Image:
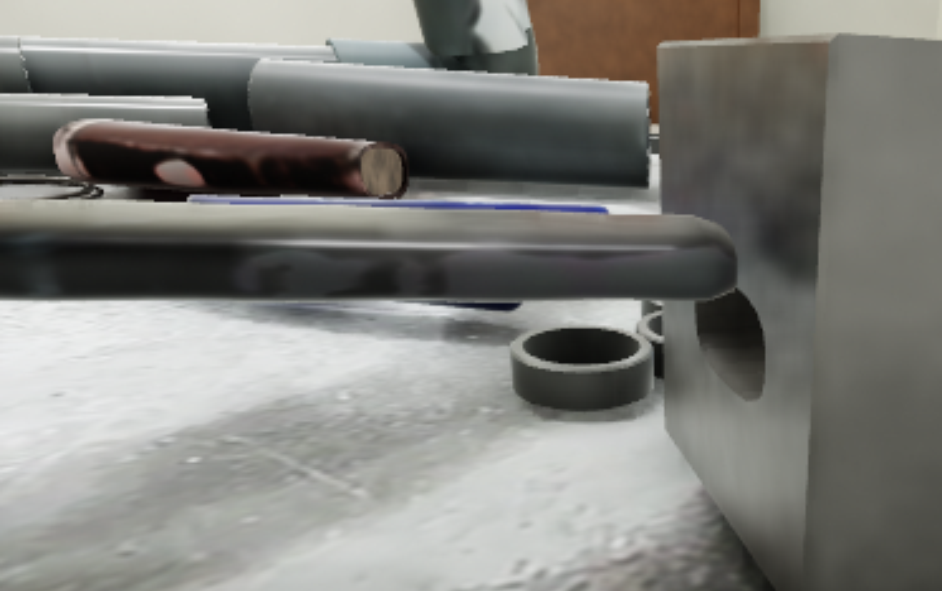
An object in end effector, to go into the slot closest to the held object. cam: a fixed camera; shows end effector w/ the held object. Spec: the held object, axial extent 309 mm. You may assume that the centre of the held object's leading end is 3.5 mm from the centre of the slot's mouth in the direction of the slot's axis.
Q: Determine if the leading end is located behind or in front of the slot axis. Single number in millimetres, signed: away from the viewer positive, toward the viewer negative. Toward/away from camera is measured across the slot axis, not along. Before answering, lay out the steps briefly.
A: Leading end at (729, 255), slot at (726, 333)
Gap along the axis ≈ 3.5 mm
Pushed straight in, it lands at (764, 254)
Its miss has a component of 42.3 px toward the viewer
Scale that way ≈ 3.0 px/mm
Offset = 42.3 / 3.0 = 14.1 mm
Answer: -14.1
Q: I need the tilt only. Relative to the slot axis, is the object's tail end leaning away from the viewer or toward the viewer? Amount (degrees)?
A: away, 9°
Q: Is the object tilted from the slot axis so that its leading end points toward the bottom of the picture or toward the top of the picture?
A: down
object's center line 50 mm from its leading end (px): (108, 248)
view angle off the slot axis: 74°
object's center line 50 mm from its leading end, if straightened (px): (70, 270)
